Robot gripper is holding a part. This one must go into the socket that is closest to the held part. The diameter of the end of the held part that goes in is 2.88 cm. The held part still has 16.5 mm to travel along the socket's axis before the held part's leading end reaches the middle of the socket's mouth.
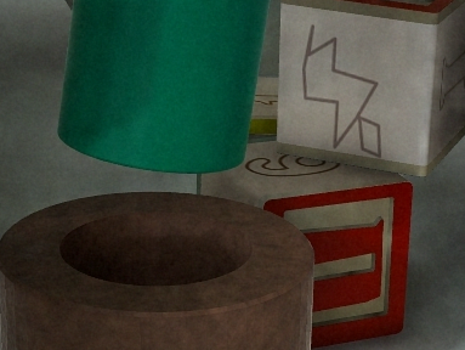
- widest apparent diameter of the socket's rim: 193 px
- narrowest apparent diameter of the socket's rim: 74 px
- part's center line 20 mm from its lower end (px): [169, 15]
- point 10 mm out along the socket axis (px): [156, 186]
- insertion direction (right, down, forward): [-0.06, 0.90, 0.43]
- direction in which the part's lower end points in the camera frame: [-0.17, 0.92, 0.34]
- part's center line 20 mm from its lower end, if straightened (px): [151, 16]
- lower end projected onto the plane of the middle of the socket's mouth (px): [151, 247]
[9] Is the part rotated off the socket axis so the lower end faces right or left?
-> left
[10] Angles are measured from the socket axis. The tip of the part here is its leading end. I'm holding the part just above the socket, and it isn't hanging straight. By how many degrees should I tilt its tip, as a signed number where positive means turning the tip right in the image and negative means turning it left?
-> 7.3°
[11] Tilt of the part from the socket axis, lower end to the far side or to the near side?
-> near side
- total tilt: 8.7°
